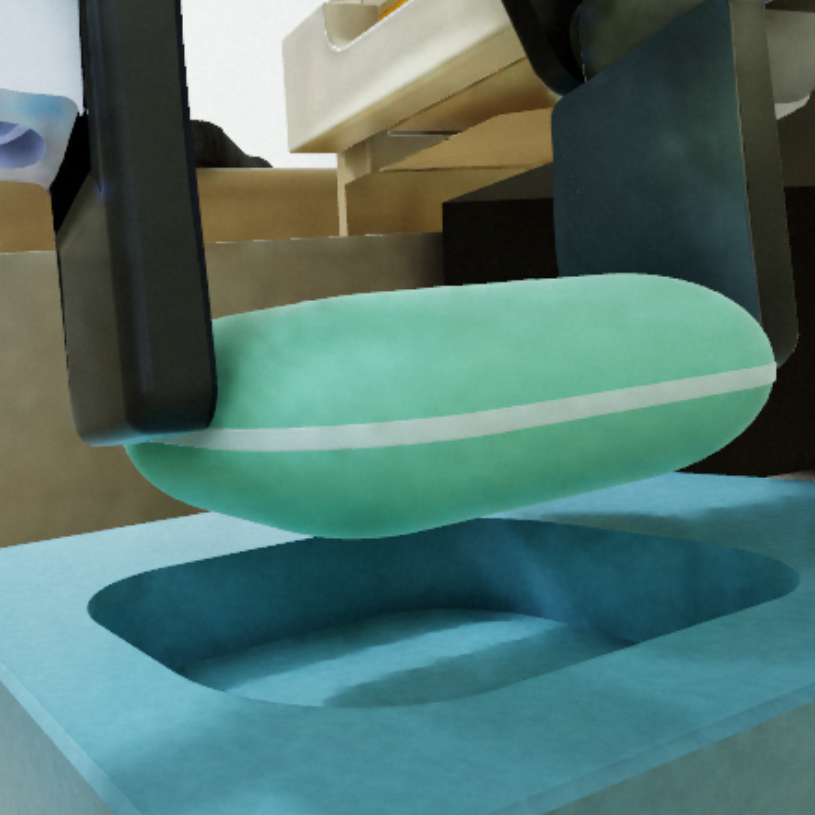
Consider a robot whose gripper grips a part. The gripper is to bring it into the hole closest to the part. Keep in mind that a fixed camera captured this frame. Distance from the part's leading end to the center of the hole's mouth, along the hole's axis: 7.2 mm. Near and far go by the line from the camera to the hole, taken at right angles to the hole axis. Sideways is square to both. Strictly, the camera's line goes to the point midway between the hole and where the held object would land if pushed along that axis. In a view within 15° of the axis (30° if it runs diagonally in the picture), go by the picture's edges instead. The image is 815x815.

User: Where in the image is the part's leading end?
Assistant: x=421, y=495

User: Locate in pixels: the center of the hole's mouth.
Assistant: x=409, y=579

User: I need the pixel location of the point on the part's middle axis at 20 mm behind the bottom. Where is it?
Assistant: x=416, y=307

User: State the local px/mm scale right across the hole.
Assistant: 10.6

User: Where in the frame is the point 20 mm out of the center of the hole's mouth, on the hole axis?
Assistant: x=400, y=380

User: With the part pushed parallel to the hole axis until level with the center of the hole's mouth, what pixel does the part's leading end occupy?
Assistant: x=424, y=560

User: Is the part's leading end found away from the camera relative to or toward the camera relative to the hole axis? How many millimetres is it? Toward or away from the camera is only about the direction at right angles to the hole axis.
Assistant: away, 8 mm

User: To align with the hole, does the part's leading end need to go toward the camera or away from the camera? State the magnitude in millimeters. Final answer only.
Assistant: toward, 8 mm

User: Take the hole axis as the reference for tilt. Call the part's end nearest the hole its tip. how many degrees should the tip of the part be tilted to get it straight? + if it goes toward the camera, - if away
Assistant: +2°

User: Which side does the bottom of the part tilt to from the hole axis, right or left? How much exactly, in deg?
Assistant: 0 deg
